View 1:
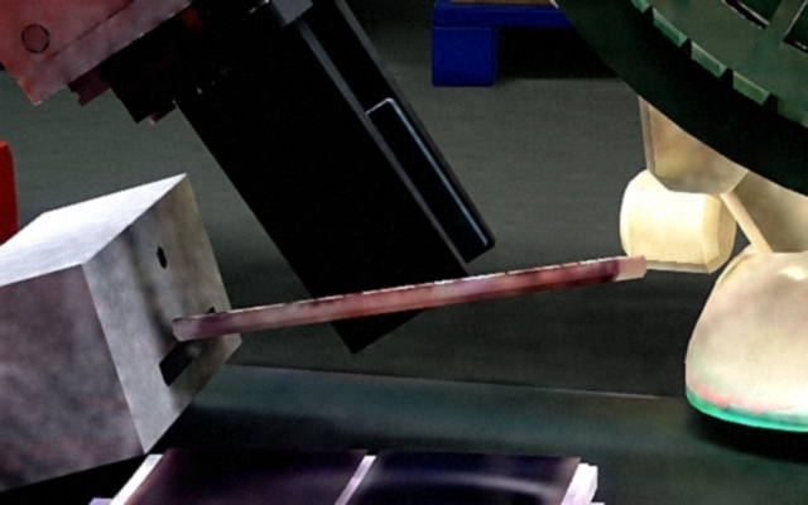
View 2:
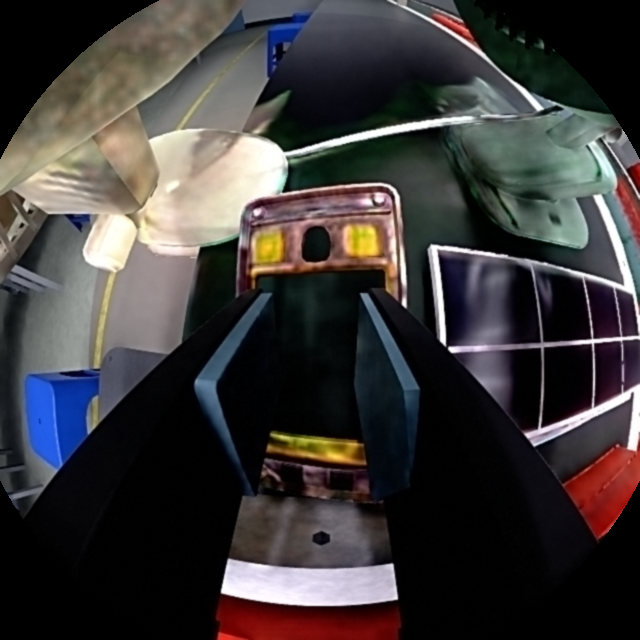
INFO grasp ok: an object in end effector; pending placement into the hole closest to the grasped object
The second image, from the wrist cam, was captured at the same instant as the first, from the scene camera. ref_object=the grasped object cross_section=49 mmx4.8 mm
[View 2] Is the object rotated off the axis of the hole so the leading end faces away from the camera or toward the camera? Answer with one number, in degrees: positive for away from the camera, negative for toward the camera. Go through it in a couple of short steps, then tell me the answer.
Leading end at [316, 493]
50 mm back along its center line: [315, 343]
If it were straight, that would be at [312, 347]
The difference has a component of 4.7 px away from the camera
At about 0.79 px/mm, that's 4.7 / 0.79 = 5.9 mm
Its back end leans asin(5.9 / 50) = 7° that way, so its leading end points toward the camera
=> -7
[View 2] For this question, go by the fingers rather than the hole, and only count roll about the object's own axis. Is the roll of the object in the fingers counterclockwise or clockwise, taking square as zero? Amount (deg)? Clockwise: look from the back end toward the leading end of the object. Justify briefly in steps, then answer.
Across its leading end, its midline runs from [254, 480] to [386, 499]
Square in the fingers, that would run from [248, 488] to [384, 490]
So it's rolled about 13° clockwise
=> Clockwise, 13°
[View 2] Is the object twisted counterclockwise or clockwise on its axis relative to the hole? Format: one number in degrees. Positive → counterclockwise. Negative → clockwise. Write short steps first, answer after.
Across its leading end, its midline runs from [254, 480] to [386, 499]
Matched to the hole, that would run from [248, 488] to [384, 490]
So it's rolled about 13° clockwise
=> -13
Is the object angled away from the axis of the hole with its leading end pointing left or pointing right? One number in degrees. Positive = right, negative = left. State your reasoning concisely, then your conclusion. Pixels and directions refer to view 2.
Leading end at [316, 493]
50 mm back along its center line: [315, 343]
If it were straight, that would be at [312, 347]
The difference has a component of 2.7 px right
At about 3.82 px/mm, that's 2.7 / 3.82 = 0.7 mm
Its back end leans asin(0.7 / 50) = 1° that way, so its leading end points left
=> -1
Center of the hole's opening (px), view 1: [190, 345]
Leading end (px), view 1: [199, 327]
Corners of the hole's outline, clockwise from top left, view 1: [213, 305], [221, 328], [166, 389], [158, 364]
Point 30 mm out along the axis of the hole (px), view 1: [320, 311]
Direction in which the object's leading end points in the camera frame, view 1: [-0.97, 0.14, 0.22]
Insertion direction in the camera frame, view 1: [-0.94, 0.25, 0.23]
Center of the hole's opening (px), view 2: [322, 492]
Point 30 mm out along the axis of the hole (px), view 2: [321, 420]
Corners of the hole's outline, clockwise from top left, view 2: [253, 482], [391, 482], [395, 493], [249, 493]
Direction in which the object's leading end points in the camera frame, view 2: [0.00, 1.00, -0.01]
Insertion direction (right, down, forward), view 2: [0.01, 0.99, 0.11]
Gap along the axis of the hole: 2.6 mm
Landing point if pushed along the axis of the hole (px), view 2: [316, 498]
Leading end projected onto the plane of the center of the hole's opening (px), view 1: [188, 330]
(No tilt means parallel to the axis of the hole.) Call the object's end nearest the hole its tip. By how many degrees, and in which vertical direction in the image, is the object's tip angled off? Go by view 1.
7° up
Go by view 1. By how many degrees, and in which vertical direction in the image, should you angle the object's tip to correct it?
7° down
